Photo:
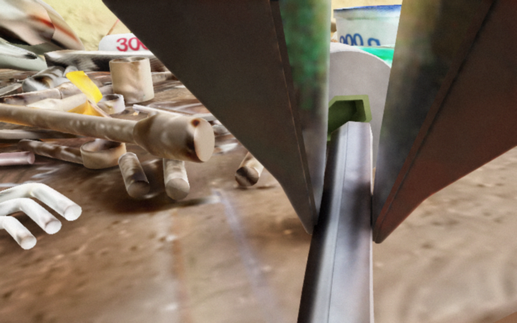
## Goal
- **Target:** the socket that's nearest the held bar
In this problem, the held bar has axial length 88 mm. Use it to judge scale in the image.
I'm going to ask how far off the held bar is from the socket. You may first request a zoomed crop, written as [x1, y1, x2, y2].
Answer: [297, 30, 517, 250]
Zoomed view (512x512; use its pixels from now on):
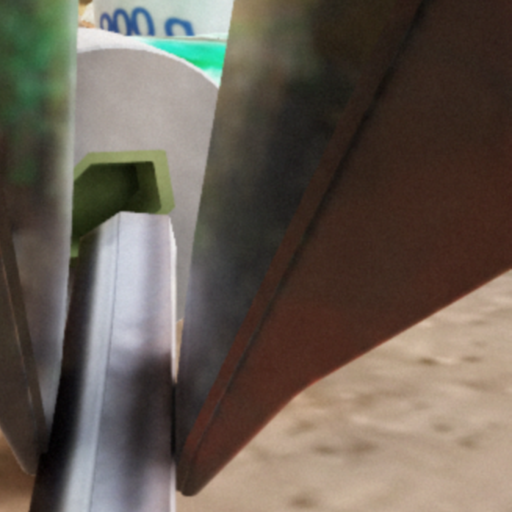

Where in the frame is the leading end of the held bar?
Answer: (127, 238)

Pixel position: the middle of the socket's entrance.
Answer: (101, 210)

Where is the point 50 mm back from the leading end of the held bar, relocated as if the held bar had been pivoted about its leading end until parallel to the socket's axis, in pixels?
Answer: (289, 411)

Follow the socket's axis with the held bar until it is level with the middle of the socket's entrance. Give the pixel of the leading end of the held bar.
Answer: (122, 233)

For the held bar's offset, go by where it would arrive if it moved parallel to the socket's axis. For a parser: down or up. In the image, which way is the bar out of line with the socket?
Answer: down

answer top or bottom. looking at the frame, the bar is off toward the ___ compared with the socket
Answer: bottom

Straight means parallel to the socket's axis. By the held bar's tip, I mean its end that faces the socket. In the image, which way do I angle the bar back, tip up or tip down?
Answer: Tip down

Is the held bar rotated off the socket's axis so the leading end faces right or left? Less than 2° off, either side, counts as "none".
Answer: Right

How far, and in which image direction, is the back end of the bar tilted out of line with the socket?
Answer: 18° to the left

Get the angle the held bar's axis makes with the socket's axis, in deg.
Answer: 21°
